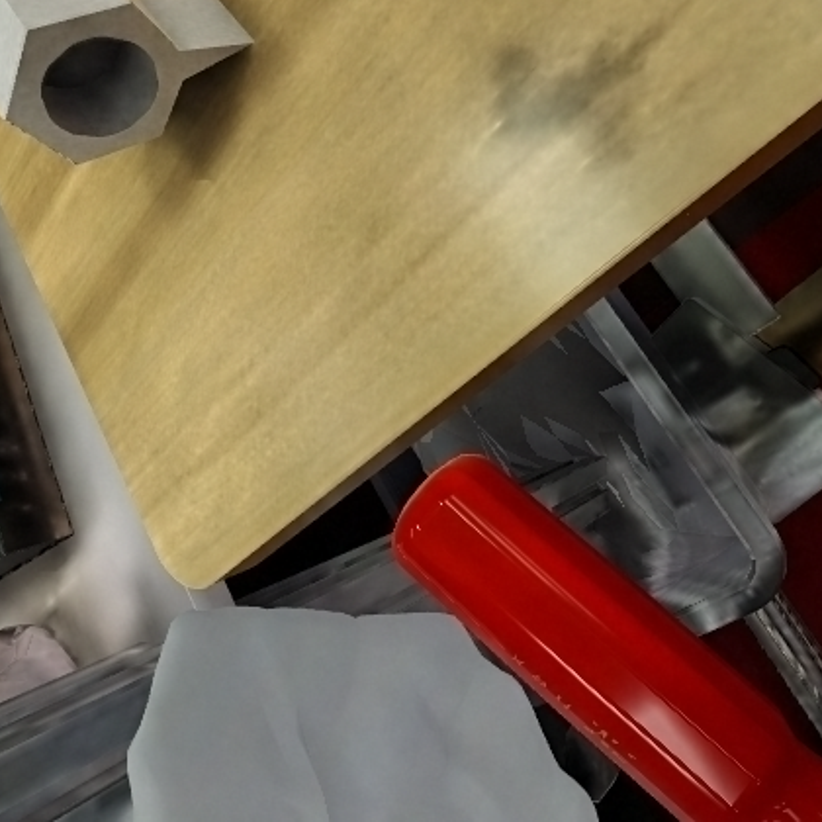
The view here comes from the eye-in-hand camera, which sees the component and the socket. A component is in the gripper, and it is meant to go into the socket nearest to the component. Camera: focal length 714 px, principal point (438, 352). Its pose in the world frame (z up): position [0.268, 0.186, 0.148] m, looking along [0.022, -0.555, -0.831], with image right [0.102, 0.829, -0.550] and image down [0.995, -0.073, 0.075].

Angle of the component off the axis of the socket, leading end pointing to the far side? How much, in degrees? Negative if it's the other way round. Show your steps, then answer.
If it were straight, the component would be seen about 79° from end-on
It's seen about 81° from end-on
Its back end leans 81 - 79 = 2° to the far side, so its leading end points to the near side
So: -2
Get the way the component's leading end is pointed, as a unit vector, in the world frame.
[-0.68, -0.72, 0.16]
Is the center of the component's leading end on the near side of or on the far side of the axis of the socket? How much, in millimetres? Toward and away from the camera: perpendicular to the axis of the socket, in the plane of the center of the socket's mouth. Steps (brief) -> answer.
Leading end at (420, 489), socket at (102, 89)
Gap along the axis ≈ 132.1 mm
Pushed straight in, it lands at (137, 105)
Its miss has a component of 31.7 px to the far side
Scale that way ≈ 3.16 px/mm
Offset = 31.7 / 3.16 = 10.0 mm
So: far side, 10.0 mm
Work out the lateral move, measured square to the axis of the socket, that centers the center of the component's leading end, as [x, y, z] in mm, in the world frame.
[-1.4, 1.7, 11.0]
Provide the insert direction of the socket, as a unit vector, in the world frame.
[-0.78, -0.62, 0.00]
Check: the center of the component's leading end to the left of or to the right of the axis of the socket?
right
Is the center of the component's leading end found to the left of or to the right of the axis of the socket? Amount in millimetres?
right, 4.9 mm
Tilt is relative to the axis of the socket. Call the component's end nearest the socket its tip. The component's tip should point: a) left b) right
b
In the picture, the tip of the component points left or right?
left
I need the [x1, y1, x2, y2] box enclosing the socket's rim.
[40, 36, 158, 136]
